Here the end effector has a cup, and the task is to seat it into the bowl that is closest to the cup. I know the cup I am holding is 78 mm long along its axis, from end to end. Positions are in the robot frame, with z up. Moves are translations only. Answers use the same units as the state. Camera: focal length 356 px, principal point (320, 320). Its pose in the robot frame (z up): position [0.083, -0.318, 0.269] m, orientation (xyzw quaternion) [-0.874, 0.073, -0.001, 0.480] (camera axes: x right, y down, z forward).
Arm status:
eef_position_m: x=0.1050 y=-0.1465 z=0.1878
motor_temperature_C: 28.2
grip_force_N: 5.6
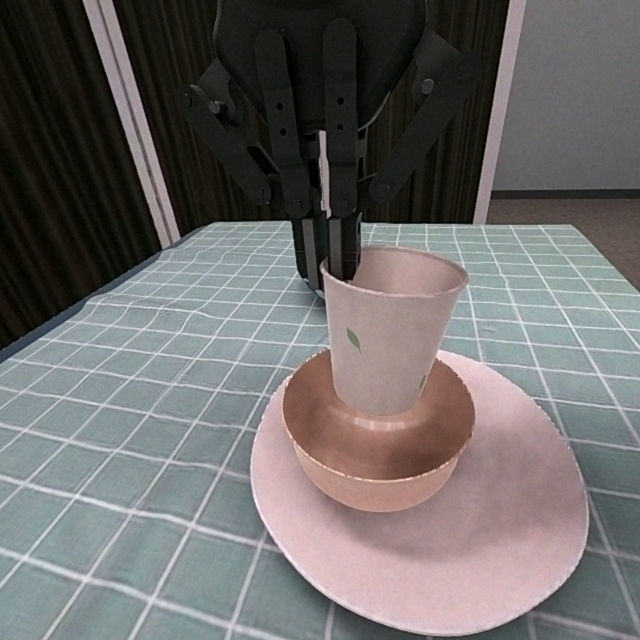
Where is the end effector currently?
x=0.1050 y=-0.1465 z=0.1878
